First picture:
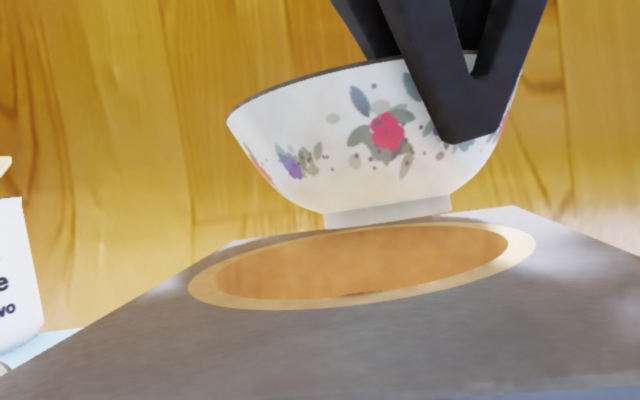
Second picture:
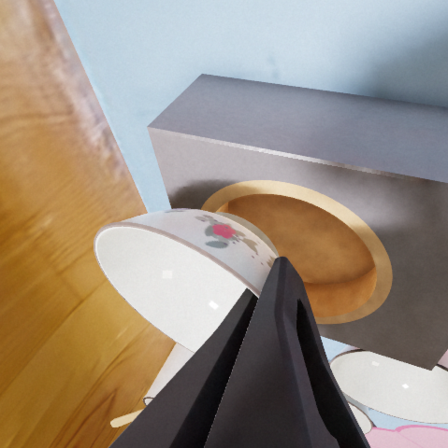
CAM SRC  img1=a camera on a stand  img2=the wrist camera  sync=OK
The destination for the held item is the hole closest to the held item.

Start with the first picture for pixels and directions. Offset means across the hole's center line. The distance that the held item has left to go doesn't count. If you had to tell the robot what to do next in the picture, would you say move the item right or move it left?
I'd say move it left.

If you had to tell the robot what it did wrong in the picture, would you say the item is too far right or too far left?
I'd say it's too far right.

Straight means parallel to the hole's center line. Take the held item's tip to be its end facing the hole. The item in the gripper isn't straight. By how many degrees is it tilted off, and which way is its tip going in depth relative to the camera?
6°, tip toward the camera

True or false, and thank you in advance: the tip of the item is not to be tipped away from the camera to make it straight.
False

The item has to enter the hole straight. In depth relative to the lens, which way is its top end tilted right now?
Away from the lens

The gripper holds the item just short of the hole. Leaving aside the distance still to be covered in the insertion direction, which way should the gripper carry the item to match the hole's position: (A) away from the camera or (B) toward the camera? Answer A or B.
B
